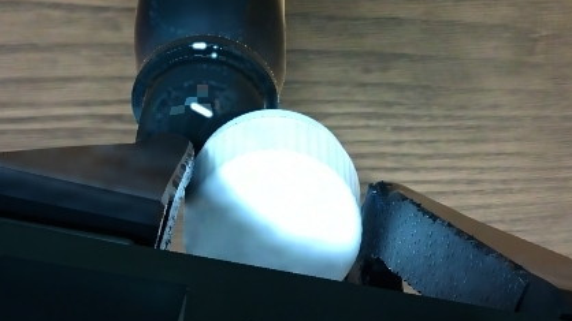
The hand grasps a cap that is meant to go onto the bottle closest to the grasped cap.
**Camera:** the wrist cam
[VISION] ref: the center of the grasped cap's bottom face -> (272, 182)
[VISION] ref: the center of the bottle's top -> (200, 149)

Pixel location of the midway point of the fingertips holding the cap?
(274, 186)

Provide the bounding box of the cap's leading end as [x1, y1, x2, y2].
[192, 108, 351, 252]

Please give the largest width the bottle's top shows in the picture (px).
131 px

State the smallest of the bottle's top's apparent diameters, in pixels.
102 px

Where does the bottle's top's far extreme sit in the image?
(198, 199)

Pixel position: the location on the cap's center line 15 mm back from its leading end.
(273, 219)

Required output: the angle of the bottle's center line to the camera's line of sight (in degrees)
37°

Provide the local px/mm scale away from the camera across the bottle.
4.3

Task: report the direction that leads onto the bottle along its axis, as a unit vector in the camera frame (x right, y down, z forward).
[-0.08, -0.54, 0.84]

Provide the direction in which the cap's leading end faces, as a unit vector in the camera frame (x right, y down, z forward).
[-0.09, -0.32, 0.94]

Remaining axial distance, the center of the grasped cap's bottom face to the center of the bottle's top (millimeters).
8 mm

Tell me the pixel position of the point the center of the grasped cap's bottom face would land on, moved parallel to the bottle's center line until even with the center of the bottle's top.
(273, 156)

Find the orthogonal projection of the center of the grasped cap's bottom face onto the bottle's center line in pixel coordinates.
(197, 176)

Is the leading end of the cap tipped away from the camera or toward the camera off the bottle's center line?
Away

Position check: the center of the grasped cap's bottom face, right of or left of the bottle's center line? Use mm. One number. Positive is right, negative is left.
14

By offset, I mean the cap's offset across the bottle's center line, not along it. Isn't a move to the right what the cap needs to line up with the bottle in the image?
No
